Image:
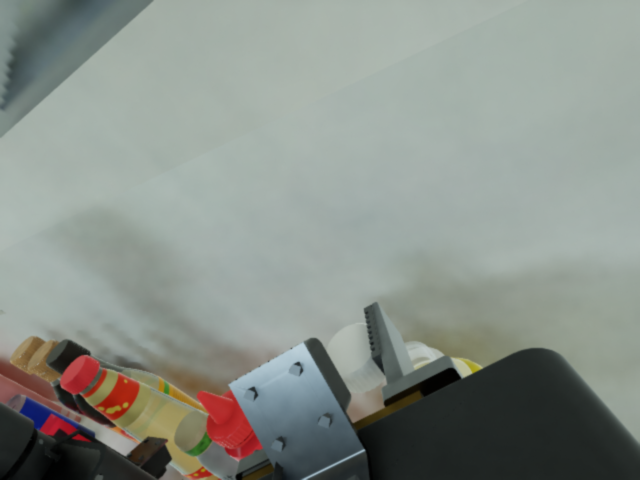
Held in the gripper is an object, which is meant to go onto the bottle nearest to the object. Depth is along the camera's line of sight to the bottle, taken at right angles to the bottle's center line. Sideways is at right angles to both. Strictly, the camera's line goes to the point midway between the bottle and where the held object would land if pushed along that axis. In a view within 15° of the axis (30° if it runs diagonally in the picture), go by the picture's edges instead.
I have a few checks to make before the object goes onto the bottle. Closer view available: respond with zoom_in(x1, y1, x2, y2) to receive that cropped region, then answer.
zoom_in(320, 320, 460, 460)
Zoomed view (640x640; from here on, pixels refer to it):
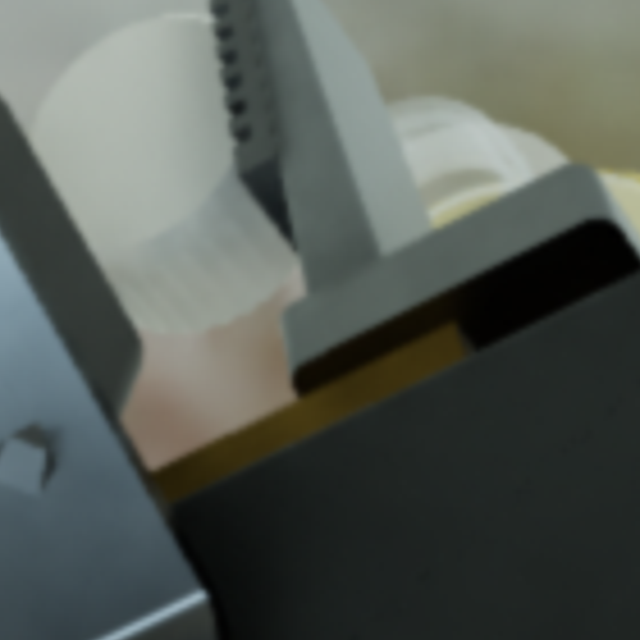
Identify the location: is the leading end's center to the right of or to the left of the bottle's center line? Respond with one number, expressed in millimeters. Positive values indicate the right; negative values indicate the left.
-17.1
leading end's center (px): [206, 204]
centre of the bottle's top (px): [407, 195]
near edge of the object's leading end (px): [280, 294]
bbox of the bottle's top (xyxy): [305, 96, 513, 300]
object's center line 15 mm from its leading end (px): [136, 129]
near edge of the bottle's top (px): [475, 265]
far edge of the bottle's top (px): [345, 130]
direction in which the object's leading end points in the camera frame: [0.54, 0.66, 0.52]
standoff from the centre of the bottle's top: 20.3 mm
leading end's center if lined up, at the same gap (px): [327, 99]
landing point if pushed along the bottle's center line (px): [293, 294]
